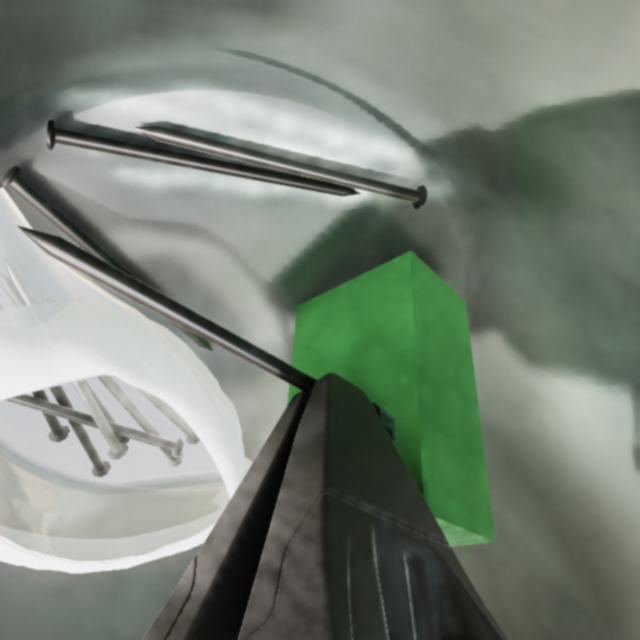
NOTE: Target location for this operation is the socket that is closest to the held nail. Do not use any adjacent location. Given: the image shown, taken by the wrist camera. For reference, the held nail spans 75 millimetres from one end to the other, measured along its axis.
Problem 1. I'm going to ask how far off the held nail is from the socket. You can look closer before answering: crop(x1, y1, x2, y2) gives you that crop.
crop(250, 310, 450, 510)
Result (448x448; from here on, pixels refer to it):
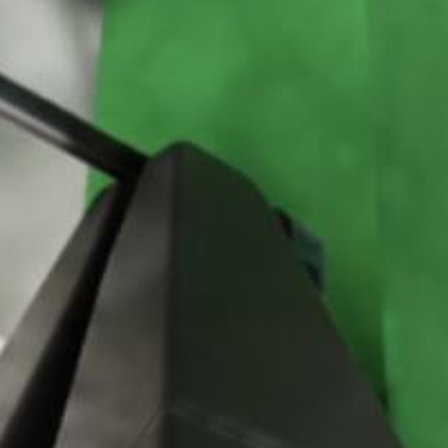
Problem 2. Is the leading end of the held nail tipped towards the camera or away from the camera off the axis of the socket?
towards
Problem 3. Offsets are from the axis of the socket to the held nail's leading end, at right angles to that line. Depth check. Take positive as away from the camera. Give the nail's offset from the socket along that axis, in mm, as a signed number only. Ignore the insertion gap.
-3.6
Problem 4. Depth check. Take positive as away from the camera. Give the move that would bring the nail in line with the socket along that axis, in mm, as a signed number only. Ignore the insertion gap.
+3.6
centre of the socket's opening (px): (276, 278)
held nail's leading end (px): (272, 243)
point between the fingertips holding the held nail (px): (176, 174)
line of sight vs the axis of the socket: 42°
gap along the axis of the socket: 6.8 mm
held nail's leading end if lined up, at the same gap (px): (234, 256)
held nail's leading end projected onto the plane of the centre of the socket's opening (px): (313, 266)
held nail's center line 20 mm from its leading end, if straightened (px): (131, 165)
